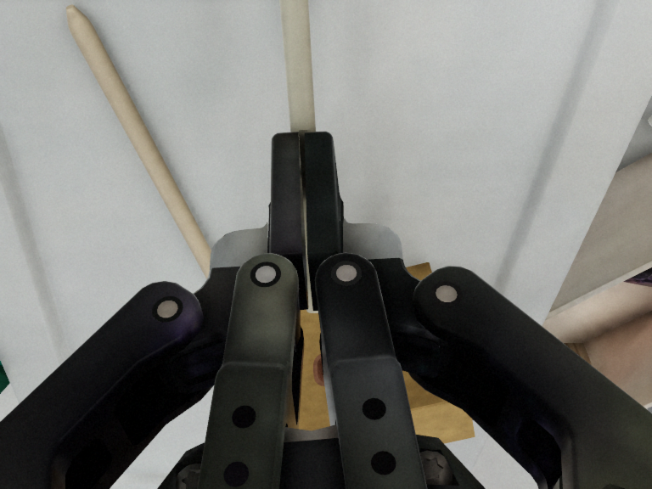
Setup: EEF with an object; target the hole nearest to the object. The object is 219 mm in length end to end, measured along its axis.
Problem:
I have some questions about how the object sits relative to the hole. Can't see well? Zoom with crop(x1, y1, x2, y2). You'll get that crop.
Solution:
crop(260, 270, 400, 410)
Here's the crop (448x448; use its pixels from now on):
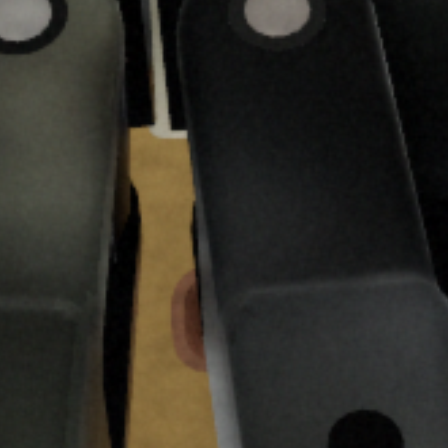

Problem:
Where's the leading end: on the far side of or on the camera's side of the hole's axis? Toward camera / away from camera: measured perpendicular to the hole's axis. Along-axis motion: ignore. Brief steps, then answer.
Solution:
Leading end at [178, 114], hole at [235, 312]
Gap along the axis ≈ 22.3 mm
Pushed straight in, it lands at [231, 247]
Its miss has a component of 61.1 px away from the camera
Scale that way ≈ 8.18 px/mm
Offset = 61.1 / 8.18 = 7.5 mm
So: Far side

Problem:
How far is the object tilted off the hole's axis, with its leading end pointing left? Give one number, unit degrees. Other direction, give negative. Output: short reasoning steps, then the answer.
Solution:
Leading end at [178, 114]
10 mm back along its center line: [173, 45]
If it were straight, that would be at [152, 48]
The difference has a component of 20.9 px right
At about 10.99 px/mm, that's 20.9 / 10.99 = 1.9 mm
Its back end leans asin(1.9 / 10) = 11° that way, so its leading end points left
So: +11

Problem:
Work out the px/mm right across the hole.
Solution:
10.1

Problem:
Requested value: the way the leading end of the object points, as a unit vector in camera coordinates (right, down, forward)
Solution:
[0.03, 0.70, 0.72]
